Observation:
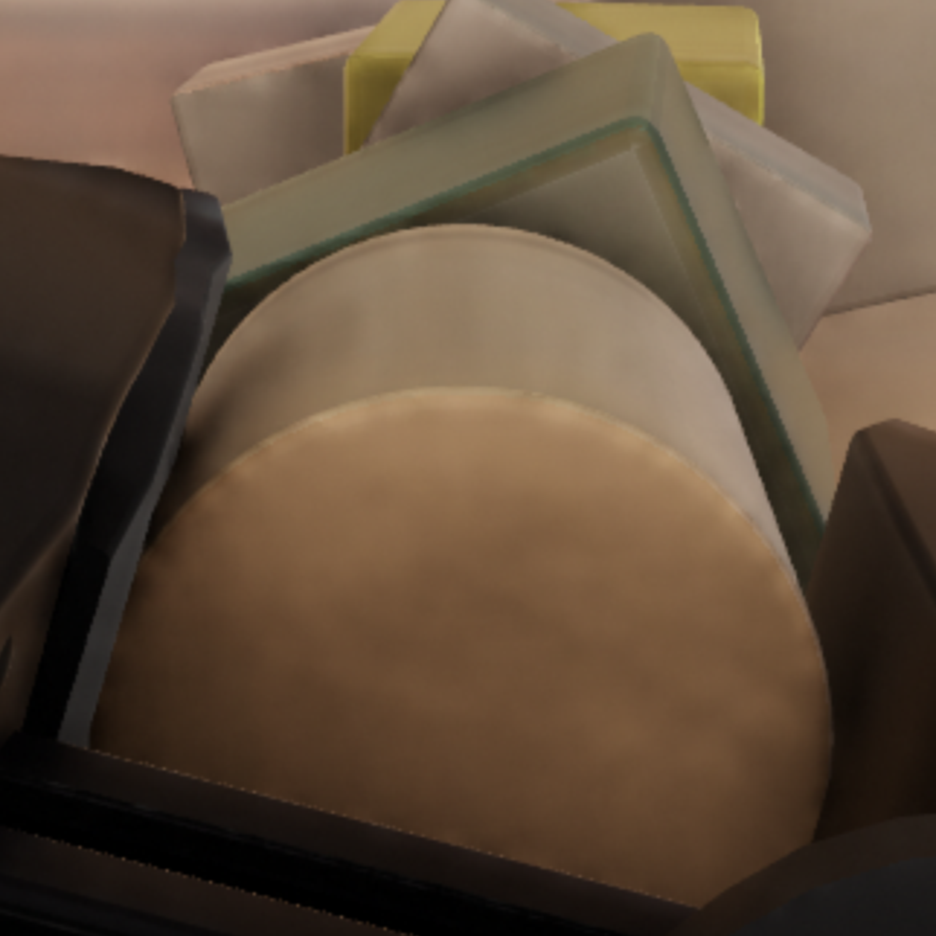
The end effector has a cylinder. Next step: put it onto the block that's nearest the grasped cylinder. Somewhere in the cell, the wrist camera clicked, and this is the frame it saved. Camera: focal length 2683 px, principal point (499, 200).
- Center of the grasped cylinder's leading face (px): (462, 503)
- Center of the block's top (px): (471, 478)
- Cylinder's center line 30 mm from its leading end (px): (461, 747)
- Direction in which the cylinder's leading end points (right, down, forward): [-0.01, -0.19, 0.98]
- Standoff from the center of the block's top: 3.0 mm
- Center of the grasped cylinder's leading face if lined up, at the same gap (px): (466, 496)
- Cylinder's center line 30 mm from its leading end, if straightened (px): (387, 756)

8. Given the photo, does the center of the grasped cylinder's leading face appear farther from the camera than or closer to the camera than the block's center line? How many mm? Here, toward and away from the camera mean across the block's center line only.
Farther, 0.4 mm

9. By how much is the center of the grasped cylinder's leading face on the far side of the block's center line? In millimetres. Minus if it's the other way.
0.4

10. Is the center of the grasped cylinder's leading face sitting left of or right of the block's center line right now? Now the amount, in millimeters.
Left, 0.1 mm

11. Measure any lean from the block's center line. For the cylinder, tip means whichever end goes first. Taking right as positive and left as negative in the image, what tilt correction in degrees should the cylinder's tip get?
4.9°

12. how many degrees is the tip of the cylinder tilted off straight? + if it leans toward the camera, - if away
-2.2°

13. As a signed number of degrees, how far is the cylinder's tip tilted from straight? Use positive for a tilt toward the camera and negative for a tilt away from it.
-2.2°
